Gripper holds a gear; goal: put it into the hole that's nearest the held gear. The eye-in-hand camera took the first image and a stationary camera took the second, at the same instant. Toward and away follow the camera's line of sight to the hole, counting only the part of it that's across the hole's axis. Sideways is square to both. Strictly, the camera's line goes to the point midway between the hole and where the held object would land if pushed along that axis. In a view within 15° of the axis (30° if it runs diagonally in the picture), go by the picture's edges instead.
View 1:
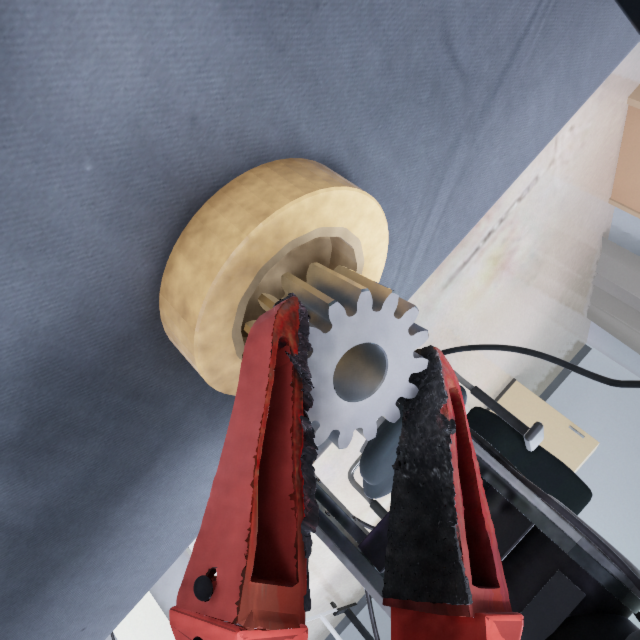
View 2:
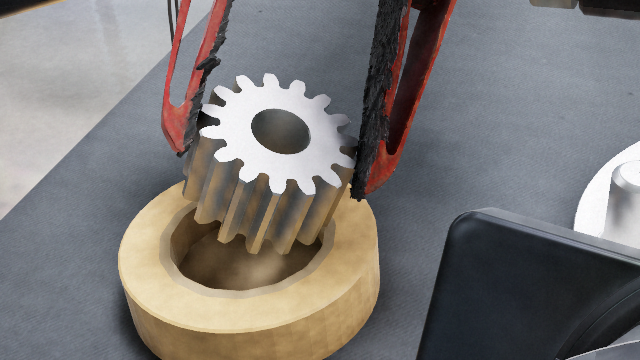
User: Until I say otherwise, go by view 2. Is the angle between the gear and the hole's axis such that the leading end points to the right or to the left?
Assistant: Left
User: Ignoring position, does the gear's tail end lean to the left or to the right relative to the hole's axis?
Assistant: Right
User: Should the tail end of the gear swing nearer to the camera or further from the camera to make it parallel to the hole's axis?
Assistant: Further
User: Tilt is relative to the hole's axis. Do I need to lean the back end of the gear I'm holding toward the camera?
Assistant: No.
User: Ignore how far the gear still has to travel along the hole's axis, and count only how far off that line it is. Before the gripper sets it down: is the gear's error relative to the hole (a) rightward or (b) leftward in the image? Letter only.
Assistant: a
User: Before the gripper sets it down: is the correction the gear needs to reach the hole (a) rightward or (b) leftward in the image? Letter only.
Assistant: b
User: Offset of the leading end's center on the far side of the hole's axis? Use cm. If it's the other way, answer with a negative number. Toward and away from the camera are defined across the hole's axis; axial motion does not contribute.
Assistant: 0.35
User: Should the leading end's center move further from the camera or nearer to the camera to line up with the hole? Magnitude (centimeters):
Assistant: Nearer, 0.35 cm
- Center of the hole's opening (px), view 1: (302, 301)
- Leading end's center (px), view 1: (312, 335)
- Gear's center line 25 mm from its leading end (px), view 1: (360, 372)
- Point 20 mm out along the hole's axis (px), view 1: (348, 341)
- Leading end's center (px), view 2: (257, 192)
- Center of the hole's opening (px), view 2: (247, 235)
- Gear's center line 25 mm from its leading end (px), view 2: (280, 131)
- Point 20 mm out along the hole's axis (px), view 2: (237, 178)
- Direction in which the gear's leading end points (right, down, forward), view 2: [-0.29, 0.63, 0.72]
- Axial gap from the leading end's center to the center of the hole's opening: 1.17 cm
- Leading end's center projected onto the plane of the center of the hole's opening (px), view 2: (263, 224)
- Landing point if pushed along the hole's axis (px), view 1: (286, 312)
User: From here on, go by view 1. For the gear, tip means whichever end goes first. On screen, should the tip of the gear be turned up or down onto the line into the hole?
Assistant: up
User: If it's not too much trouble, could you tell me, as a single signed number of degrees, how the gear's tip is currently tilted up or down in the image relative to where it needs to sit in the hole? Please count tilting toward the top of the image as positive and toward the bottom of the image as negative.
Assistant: -3°
